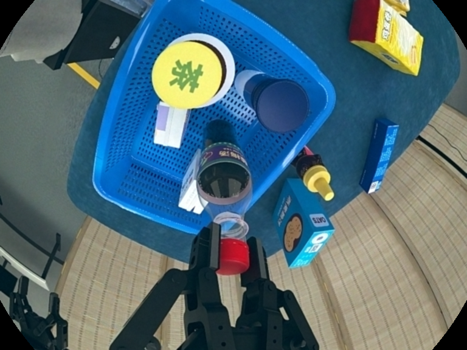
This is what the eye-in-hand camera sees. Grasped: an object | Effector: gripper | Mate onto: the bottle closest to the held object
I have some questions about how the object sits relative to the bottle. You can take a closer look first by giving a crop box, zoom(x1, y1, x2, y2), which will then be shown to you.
zoom(180, 200, 280, 300)
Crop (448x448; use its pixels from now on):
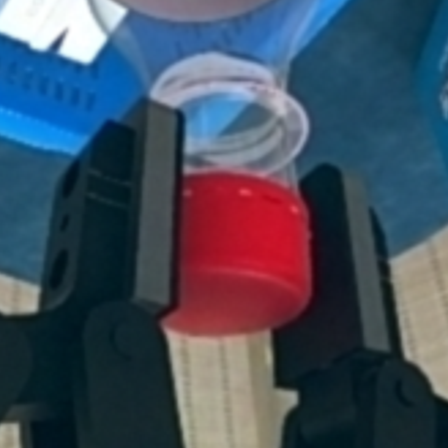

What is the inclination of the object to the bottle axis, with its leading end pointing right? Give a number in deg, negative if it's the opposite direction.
5

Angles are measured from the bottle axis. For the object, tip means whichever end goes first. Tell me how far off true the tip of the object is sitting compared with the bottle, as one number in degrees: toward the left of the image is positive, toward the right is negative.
-5°

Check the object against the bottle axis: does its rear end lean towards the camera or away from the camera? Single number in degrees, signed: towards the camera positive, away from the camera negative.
0

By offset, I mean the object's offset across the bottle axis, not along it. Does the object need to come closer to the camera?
No.

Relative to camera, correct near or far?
Far

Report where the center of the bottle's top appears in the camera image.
(230, 210)

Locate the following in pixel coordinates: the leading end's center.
(218, 219)

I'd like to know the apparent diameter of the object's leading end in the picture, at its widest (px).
178 px

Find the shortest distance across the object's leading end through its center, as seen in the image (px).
88 px

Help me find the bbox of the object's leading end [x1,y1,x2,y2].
[129, 171, 307, 259]

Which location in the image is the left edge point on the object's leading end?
(130, 220)

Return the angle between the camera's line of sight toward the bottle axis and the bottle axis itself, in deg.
58 deg

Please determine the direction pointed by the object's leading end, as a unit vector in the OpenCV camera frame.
[-0.01, -0.59, 0.81]

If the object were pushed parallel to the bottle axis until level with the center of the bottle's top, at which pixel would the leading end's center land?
(216, 202)

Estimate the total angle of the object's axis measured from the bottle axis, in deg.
5 deg
